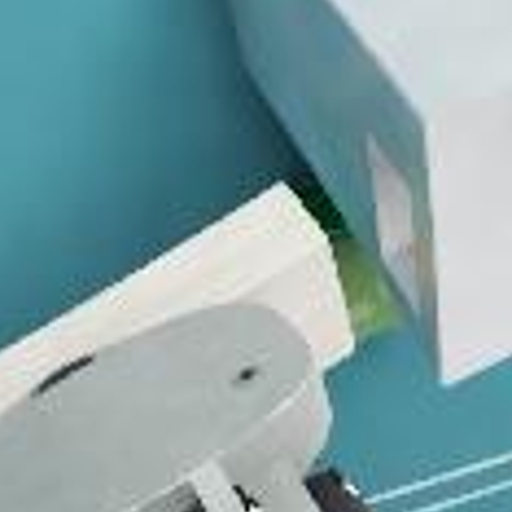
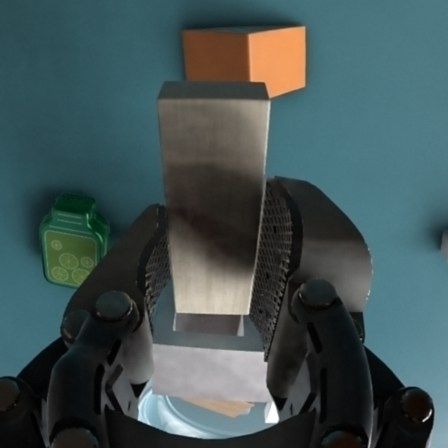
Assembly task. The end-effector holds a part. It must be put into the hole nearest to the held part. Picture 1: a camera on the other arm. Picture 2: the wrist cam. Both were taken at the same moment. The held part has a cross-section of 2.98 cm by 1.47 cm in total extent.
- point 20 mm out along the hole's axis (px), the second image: (213, 288)
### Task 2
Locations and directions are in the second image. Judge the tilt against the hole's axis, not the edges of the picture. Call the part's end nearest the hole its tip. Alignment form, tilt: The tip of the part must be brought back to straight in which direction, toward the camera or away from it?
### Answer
The tip must be brought back 6° toward the camera.
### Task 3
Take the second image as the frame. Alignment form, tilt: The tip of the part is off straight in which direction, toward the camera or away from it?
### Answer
The tip is off straight by 6° away from the camera.
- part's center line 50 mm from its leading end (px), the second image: (213, 205)
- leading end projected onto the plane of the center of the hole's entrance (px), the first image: (399, 232)
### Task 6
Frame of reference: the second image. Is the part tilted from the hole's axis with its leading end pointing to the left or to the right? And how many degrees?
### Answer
right, 4°
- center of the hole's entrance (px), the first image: (394, 226)
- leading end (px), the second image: (212, 300)
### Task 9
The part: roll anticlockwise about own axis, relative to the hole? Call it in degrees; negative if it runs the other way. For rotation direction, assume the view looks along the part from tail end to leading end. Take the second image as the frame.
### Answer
0
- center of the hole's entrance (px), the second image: (209, 320)
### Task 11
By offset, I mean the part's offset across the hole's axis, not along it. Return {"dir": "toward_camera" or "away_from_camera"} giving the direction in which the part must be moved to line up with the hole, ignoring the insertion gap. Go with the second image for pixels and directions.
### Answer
{"dir": "away_from_camera"}
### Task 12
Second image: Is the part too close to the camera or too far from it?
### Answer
Too close
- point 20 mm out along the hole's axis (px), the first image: (289, 274)
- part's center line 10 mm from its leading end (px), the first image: (271, 299)
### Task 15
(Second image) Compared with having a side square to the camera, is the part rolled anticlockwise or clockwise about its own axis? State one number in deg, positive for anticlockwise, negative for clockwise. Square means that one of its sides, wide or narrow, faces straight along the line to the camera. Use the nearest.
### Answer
-1
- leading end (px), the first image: (321, 267)
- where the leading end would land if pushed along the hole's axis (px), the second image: (209, 323)
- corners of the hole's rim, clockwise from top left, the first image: (365, 128), (409, 191), (419, 320), (381, 256)
